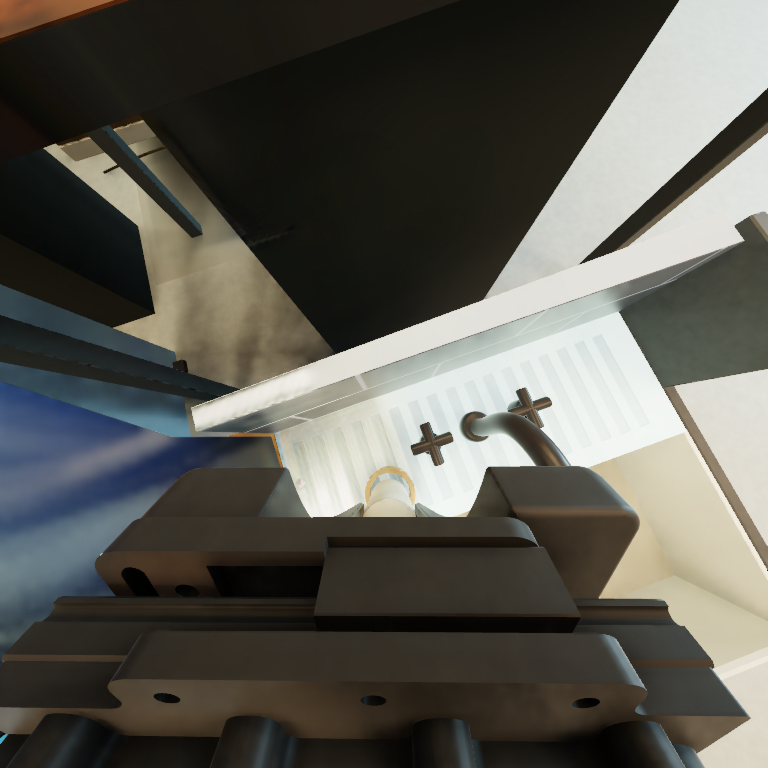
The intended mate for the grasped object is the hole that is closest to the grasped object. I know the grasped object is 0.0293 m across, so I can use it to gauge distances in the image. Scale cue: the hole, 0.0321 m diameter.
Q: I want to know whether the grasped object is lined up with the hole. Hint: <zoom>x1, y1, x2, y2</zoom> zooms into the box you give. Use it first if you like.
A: <zoom>350, 450, 450, 550</zoom>
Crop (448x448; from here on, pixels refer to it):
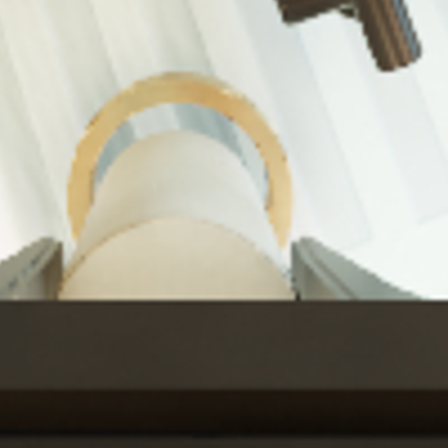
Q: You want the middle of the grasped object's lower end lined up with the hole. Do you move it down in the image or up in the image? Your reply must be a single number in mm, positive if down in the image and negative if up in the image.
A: -2.9
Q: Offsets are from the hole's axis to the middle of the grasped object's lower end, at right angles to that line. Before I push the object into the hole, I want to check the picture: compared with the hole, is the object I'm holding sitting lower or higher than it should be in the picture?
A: lower
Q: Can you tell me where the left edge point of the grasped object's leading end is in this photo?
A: (94,216)
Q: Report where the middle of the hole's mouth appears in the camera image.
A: (180,198)
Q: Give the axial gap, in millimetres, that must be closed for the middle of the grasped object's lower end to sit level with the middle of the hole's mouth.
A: Hard to tell when looking along the axis: roughly 0 to 10 mm. A look from the side would help.
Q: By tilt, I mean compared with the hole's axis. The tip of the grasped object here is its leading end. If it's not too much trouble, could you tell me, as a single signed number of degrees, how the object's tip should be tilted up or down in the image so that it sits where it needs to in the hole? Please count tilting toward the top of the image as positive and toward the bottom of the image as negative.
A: +3°
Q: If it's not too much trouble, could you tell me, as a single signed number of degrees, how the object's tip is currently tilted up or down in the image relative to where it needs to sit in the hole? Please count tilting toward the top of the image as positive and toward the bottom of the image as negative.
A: -3°
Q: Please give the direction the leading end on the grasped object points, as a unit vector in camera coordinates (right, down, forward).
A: [0.02, 0.24, 0.97]
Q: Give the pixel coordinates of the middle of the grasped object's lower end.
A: (177,217)
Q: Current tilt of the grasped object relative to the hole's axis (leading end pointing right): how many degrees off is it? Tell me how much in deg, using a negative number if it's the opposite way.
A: -1
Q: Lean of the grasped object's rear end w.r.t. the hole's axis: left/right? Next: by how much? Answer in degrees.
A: right, 1°
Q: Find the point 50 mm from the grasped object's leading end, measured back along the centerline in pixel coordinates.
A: (177,282)
